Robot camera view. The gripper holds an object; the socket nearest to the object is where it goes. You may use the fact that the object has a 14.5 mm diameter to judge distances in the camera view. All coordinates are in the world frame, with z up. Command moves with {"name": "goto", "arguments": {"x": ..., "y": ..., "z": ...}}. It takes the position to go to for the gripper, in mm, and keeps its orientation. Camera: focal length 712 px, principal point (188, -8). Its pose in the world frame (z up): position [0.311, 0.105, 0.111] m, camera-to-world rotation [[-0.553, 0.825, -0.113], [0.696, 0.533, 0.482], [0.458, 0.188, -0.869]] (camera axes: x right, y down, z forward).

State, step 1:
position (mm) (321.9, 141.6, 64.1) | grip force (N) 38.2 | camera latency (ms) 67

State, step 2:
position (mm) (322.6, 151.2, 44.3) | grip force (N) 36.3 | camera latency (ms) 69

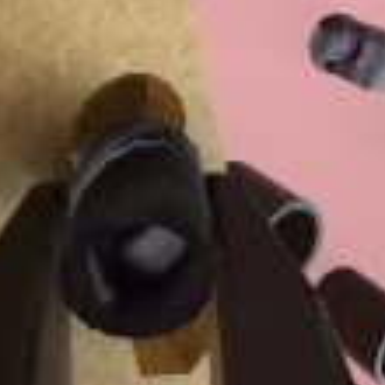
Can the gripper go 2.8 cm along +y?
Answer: {"name": "goto", "arguments": {"x": 322.6, "y": 179.2, "z": 44.3}}

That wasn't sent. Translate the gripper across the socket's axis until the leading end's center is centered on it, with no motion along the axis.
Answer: {"name": "goto", "arguments": {"x": 320.9, "y": 149.6, "z": 44.3}}

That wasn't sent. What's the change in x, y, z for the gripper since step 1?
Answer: (0.7, 9.6, -19.8)
